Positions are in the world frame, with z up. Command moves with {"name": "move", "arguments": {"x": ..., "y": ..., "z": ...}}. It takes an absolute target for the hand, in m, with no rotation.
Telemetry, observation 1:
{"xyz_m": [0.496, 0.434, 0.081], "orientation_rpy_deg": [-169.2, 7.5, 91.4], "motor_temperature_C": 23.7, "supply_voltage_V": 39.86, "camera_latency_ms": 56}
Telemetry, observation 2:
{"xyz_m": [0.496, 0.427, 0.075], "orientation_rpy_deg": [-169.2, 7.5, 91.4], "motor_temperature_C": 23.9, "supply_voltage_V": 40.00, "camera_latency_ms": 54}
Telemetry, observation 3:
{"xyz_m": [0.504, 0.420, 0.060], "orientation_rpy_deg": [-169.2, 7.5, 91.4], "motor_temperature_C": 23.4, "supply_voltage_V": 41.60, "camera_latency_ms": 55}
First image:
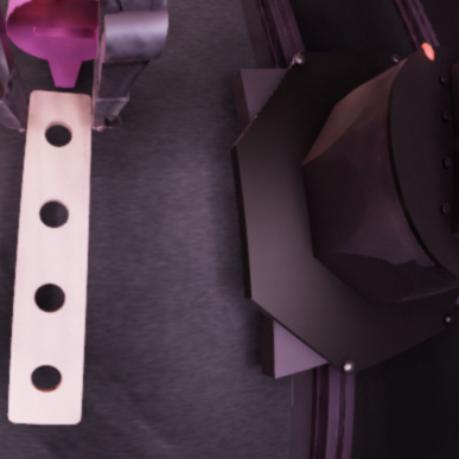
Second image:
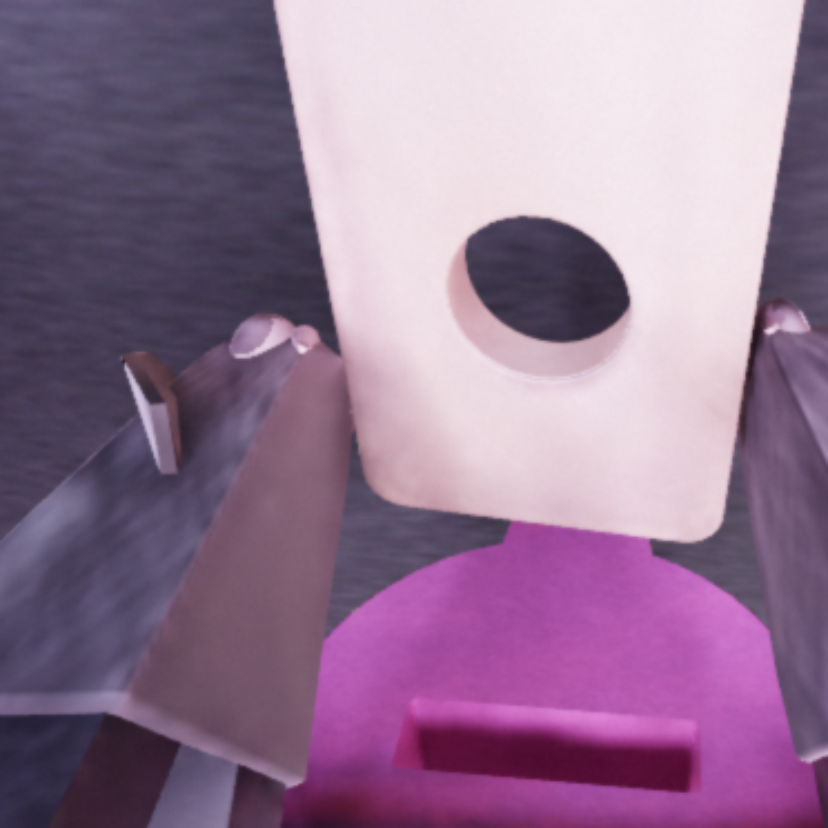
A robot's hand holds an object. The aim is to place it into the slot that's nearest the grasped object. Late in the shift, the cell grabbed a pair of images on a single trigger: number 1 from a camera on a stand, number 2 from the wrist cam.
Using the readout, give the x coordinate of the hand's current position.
0.504

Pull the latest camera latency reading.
55 ms

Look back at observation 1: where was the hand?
[0.496, 0.434, 0.081]
